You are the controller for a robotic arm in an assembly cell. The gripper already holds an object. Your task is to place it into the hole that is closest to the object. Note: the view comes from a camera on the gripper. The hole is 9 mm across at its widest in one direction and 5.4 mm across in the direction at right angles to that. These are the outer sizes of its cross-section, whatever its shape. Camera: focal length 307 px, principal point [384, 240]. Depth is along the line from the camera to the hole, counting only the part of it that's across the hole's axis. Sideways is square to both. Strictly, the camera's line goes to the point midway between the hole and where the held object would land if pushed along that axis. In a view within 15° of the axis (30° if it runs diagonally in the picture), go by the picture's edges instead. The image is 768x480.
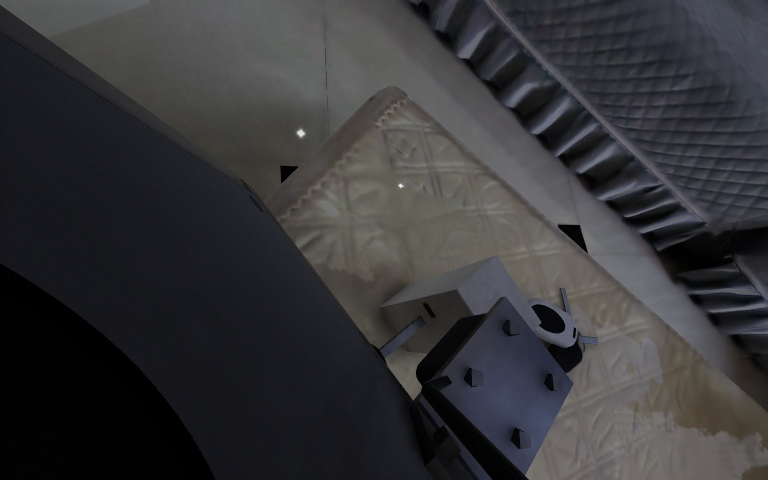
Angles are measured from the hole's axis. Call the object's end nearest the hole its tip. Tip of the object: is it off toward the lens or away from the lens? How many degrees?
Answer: Toward the lens, 5°
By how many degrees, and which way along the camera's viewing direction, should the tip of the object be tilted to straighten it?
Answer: 5° away from the camera
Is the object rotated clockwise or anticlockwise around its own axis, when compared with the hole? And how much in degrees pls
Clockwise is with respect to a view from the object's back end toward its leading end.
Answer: Unclear from this view: probably between 48° clockwise and 6° clockwise. I'd look again from closer, or from another side.
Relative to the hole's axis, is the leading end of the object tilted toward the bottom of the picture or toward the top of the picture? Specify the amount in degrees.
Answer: 0°
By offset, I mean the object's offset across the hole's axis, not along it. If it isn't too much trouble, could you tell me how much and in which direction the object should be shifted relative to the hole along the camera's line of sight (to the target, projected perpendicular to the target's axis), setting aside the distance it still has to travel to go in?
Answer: 3.4 mm toward the camera
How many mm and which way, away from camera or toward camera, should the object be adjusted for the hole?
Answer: 3.4 mm toward the camera.
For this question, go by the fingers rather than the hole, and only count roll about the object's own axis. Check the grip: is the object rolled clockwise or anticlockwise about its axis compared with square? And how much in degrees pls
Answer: Unclear from this view: probably between 27° clockwise and 16° anticlockwise. A closer look or another angle would help.
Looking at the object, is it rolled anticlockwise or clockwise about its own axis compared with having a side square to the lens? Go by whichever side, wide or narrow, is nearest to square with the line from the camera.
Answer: Clockwise
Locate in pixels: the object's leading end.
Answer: [422, 319]
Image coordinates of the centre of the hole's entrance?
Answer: [429, 310]
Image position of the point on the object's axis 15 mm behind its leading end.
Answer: [402, 336]
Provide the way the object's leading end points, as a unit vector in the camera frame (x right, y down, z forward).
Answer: [0.77, -0.51, 0.38]
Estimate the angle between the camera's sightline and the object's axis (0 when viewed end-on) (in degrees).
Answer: 71
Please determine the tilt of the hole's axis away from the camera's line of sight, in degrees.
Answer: 64
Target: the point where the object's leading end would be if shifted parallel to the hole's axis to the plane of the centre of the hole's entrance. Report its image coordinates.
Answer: [428, 314]
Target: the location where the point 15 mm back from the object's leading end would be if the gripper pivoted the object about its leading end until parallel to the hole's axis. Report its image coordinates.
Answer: [403, 335]
